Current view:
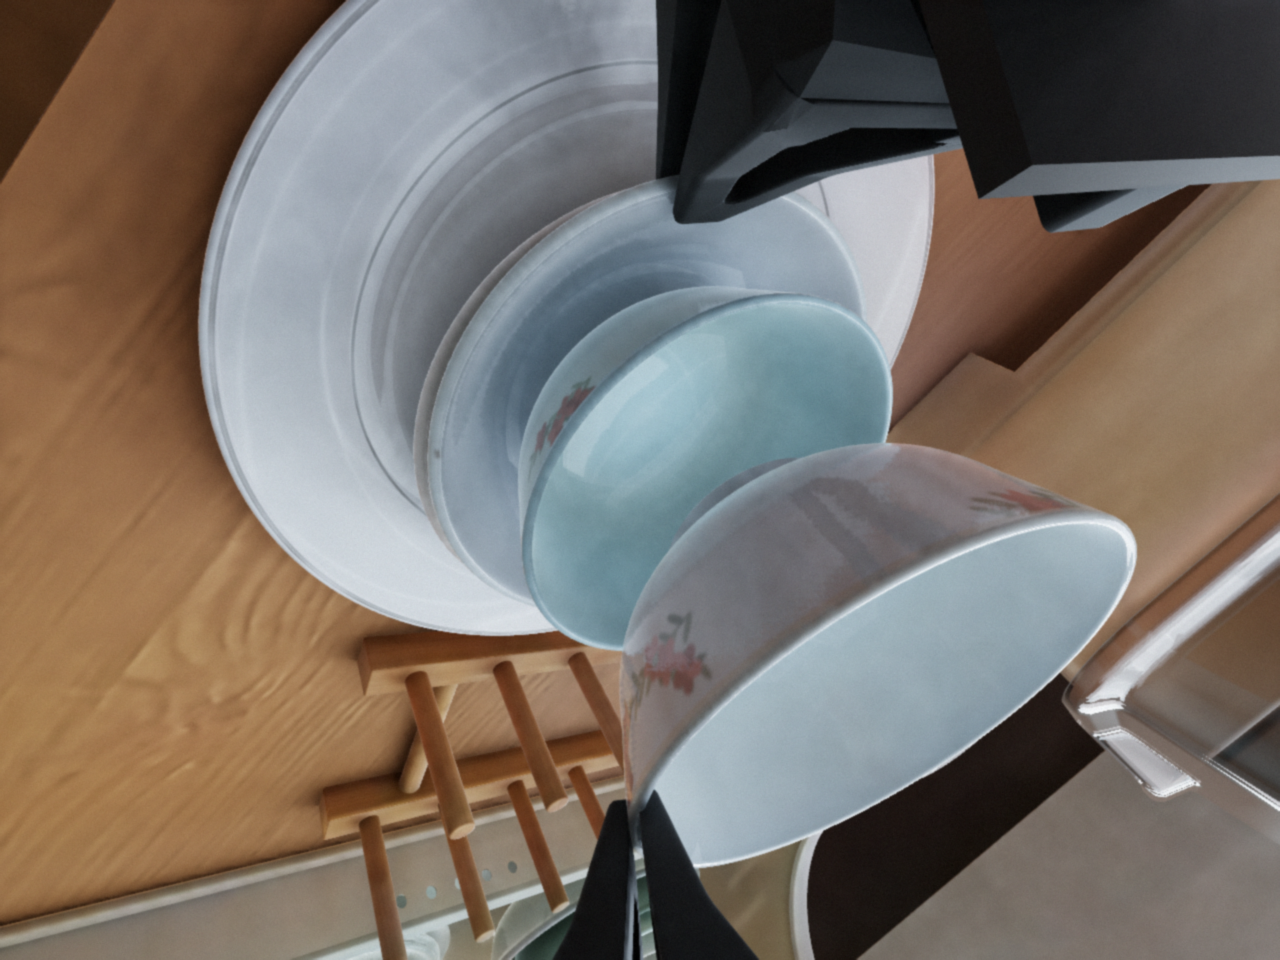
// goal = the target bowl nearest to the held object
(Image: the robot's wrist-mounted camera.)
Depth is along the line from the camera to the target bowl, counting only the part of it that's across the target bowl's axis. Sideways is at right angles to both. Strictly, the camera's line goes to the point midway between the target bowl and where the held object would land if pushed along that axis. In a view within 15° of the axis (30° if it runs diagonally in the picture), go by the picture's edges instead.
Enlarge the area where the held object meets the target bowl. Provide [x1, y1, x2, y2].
[320, 80, 1070, 830]
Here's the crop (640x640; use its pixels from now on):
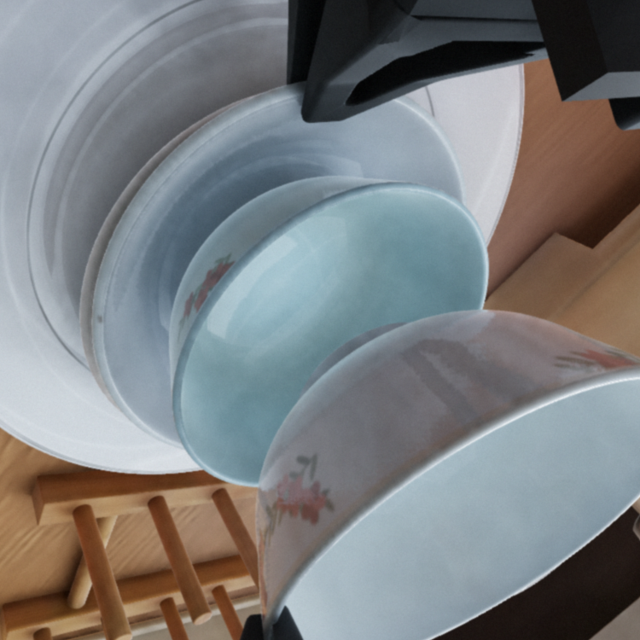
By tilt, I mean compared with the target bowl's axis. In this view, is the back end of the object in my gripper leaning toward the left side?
Yes
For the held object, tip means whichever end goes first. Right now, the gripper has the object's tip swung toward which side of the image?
Right
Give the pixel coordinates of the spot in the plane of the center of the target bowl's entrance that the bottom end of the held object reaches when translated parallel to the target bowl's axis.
(350, 363)
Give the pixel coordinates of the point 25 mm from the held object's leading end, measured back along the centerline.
(413, 446)
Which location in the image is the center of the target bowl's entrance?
(345, 356)
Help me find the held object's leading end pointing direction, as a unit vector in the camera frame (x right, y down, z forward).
[-0.37, -0.63, 0.68]
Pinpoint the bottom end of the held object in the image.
(370, 385)
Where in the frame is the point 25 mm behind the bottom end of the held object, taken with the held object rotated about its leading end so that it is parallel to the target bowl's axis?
(420, 442)
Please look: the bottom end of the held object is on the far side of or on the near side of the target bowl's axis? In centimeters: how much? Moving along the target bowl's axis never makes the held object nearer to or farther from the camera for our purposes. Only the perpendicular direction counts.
0.46 cm to the far side
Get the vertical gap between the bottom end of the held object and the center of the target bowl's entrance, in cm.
1.17
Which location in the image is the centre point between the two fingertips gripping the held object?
(269, 629)
